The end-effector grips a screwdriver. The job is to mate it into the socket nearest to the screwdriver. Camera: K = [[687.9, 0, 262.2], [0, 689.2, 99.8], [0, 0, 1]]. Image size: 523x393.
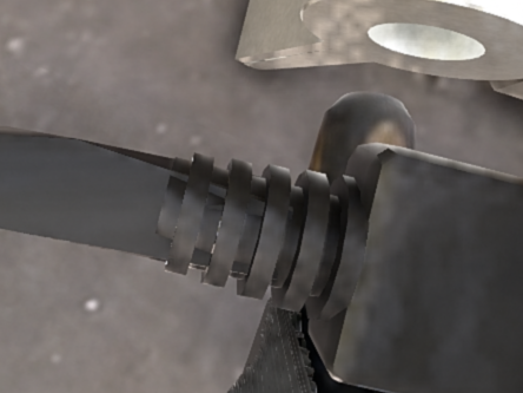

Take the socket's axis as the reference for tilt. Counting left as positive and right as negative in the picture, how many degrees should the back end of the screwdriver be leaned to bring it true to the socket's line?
3°
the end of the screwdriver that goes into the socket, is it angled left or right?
left
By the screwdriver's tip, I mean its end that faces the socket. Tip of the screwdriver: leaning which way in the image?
Left
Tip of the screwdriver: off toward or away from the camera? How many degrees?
Away, 14°
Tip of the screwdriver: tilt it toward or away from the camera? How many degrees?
Toward, 14°
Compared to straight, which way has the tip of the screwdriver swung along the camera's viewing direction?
Away from the camera
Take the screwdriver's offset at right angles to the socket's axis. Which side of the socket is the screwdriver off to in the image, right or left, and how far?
Left, 9 mm
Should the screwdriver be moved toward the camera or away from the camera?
toward the camera
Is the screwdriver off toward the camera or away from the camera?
away from the camera
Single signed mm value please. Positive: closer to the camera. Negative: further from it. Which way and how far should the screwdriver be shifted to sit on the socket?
4
